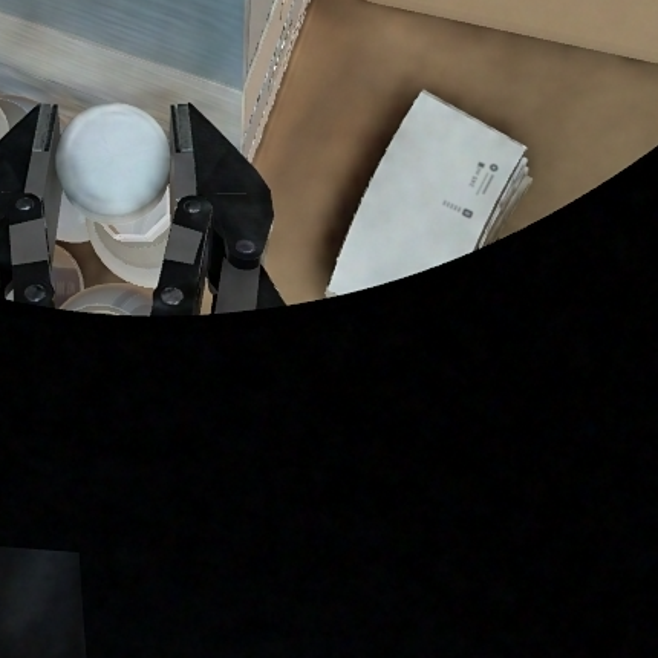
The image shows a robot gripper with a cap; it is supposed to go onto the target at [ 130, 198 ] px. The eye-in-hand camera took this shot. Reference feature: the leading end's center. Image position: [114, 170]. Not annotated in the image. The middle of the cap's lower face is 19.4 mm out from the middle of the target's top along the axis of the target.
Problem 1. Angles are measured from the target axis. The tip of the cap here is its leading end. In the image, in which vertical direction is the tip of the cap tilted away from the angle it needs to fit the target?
Down
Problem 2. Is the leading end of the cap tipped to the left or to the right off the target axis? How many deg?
Left, 8 deg
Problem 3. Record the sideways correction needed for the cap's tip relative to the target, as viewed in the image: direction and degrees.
Right, 8°
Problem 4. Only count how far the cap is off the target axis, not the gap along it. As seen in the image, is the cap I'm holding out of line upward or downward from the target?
upward
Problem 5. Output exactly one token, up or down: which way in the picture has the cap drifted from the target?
up
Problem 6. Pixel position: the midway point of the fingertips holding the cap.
[115, 144]
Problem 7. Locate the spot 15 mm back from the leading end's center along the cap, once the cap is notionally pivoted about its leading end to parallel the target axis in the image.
[105, 161]
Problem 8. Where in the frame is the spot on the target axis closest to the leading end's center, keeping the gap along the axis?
[120, 190]
